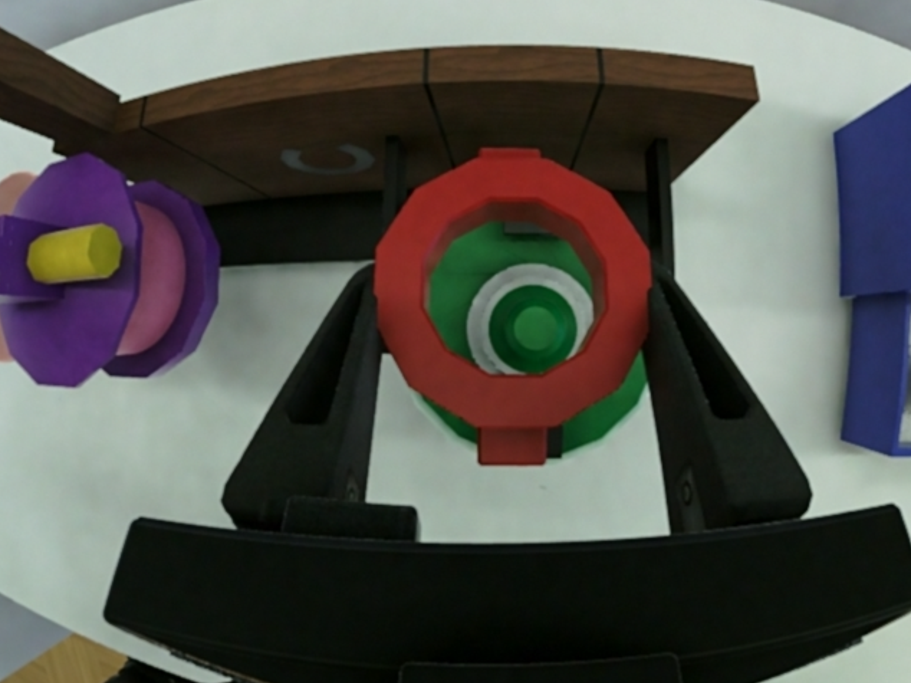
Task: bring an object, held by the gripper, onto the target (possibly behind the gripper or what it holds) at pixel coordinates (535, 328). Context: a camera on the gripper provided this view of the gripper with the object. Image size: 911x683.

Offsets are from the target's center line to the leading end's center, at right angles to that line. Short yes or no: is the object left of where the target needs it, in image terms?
Yes
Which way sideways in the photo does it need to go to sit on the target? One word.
right
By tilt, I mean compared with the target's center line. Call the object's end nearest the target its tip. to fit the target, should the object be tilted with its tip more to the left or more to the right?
right
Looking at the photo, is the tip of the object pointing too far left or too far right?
It's pointing too far left.
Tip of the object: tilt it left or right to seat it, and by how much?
Right by 3°
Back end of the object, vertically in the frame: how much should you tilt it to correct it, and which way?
10°, down
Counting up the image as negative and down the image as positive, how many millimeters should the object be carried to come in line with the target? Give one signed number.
+6.6 mm
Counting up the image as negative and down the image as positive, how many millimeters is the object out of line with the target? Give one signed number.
-6.6 mm
